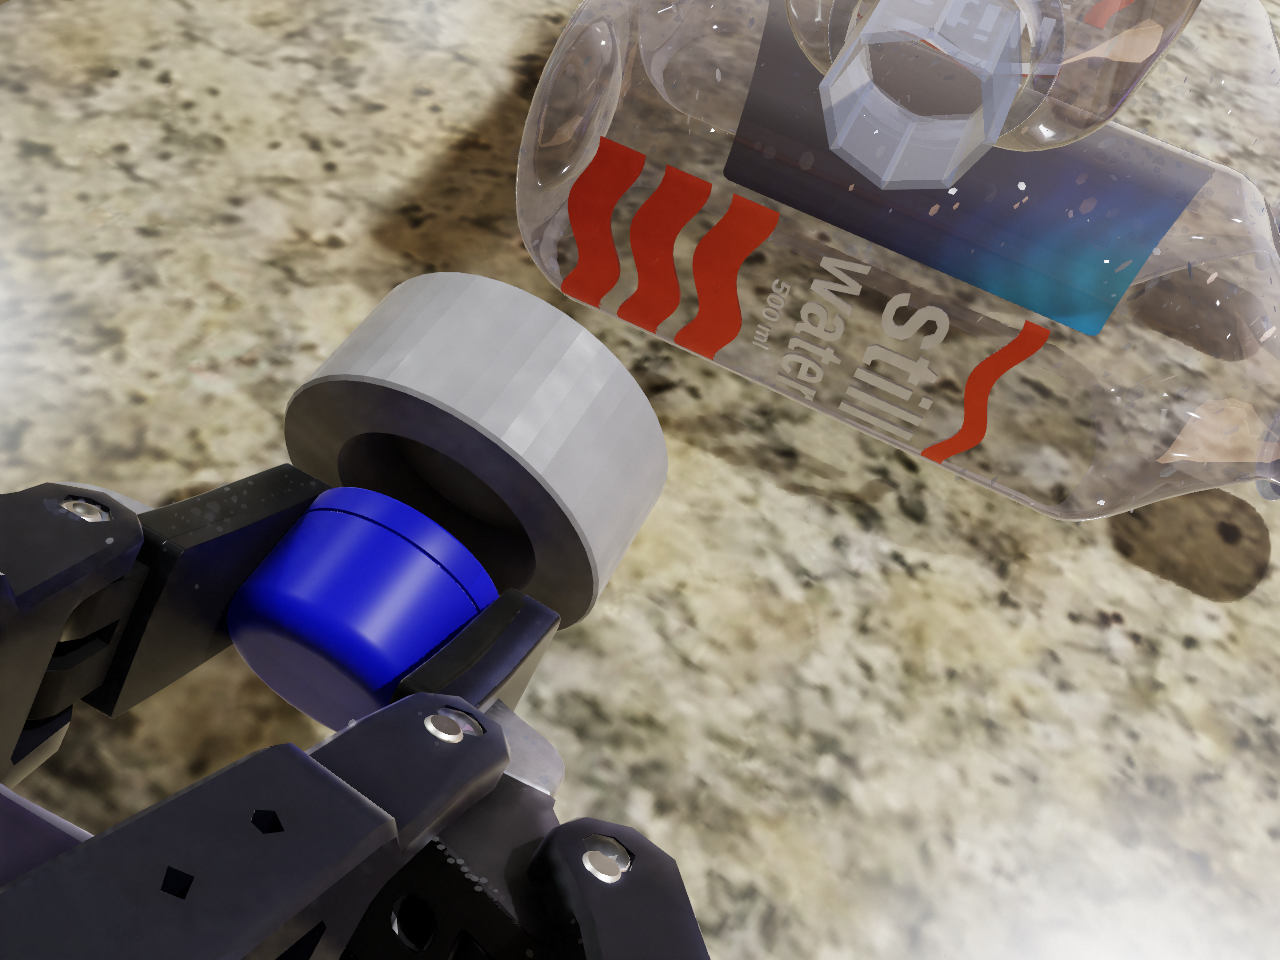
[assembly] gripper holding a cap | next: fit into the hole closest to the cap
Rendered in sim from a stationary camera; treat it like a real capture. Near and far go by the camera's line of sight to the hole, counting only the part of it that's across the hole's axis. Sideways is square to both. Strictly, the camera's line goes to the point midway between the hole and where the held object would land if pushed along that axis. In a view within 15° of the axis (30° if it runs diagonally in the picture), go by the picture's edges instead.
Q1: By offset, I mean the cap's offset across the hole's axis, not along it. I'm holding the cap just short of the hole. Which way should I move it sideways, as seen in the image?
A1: Left.
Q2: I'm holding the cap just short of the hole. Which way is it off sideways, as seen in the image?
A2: Right.
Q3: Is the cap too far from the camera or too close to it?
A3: Too close to the camera, by 3.0 mm.
